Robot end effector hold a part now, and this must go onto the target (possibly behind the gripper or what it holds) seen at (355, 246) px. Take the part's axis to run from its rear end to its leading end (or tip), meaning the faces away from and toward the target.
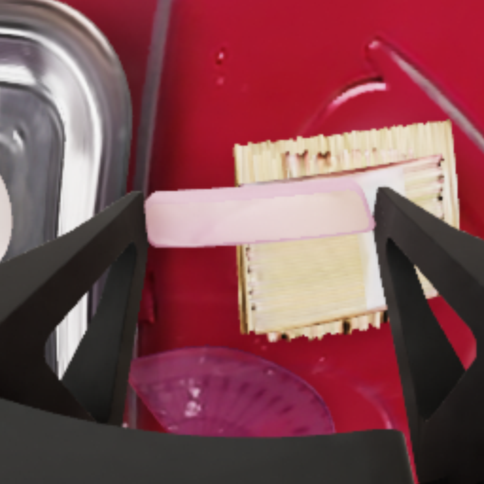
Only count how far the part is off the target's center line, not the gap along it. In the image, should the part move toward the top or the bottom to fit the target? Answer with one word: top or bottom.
bottom
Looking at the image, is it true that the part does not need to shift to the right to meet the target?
No
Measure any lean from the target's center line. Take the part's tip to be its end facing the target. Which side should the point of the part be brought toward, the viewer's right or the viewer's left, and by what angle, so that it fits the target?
The viewer's left, 9°
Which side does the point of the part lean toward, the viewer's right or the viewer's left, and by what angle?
The viewer's right, 9°
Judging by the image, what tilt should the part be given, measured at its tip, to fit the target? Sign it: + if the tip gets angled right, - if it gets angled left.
-9°
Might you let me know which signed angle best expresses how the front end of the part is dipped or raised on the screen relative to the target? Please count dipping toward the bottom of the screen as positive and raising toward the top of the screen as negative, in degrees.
-10°
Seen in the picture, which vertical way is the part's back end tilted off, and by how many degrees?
Down, 10°
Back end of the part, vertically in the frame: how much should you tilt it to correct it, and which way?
10°, up
